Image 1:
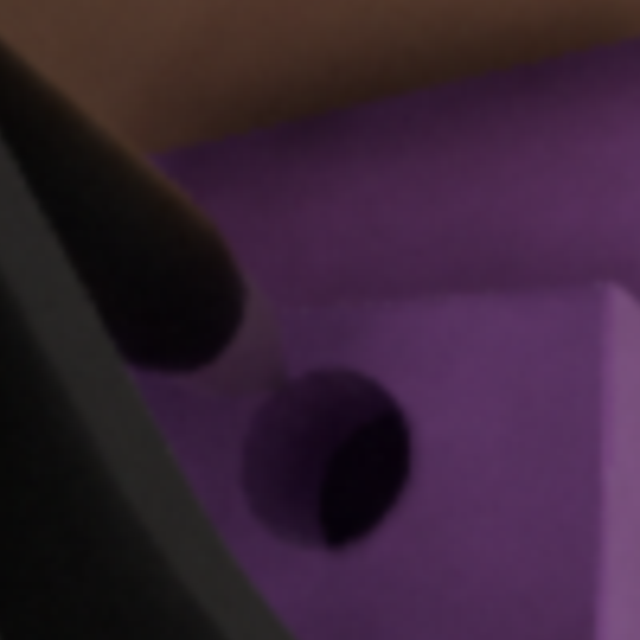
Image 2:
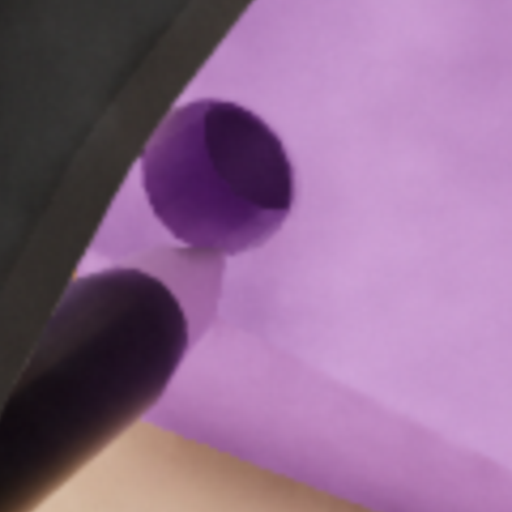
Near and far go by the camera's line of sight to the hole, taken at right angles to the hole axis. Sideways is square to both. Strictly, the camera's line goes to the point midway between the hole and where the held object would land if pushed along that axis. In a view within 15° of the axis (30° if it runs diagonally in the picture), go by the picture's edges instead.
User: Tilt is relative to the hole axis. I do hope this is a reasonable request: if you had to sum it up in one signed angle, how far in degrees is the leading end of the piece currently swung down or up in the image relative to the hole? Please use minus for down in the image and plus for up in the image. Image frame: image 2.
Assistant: +3°
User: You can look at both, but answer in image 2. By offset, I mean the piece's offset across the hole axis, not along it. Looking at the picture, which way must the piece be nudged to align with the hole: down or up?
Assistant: Up
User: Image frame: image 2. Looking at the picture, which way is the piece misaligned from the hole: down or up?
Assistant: Down
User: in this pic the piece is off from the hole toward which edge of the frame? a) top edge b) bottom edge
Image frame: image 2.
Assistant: b
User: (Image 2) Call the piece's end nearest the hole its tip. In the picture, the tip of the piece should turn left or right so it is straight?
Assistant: left
